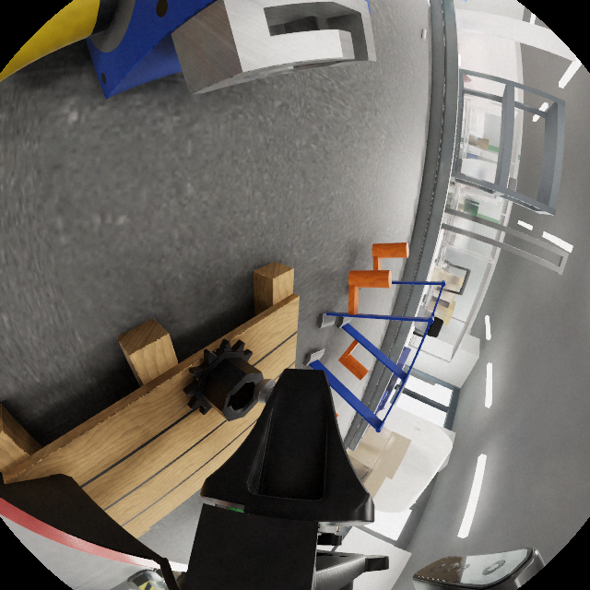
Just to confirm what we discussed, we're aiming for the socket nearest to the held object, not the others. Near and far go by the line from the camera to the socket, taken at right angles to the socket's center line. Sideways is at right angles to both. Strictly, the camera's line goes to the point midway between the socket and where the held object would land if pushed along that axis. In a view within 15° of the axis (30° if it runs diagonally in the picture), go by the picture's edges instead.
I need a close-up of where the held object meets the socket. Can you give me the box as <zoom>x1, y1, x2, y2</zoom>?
<zoom>210, 310, 330, 430</zoom>
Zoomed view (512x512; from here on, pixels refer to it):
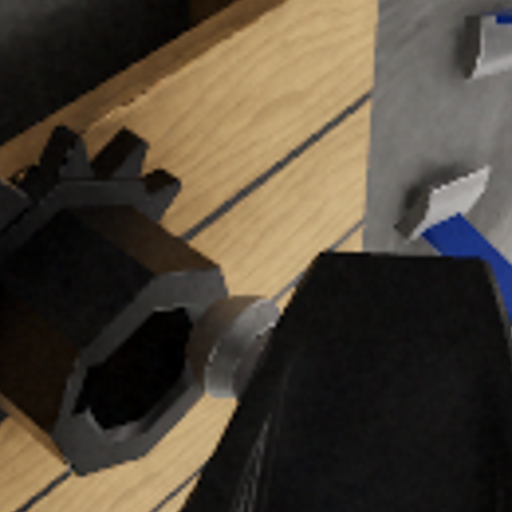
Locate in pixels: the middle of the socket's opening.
(142, 376)
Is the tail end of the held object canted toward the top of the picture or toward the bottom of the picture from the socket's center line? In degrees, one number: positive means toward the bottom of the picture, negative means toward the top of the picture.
-1
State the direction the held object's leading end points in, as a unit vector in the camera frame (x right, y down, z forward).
[-0.81, -0.32, 0.50]
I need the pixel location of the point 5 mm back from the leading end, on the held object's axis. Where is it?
(239, 346)
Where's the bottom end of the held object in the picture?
(212, 329)
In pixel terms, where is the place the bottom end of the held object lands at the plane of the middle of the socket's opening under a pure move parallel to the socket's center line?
(180, 306)
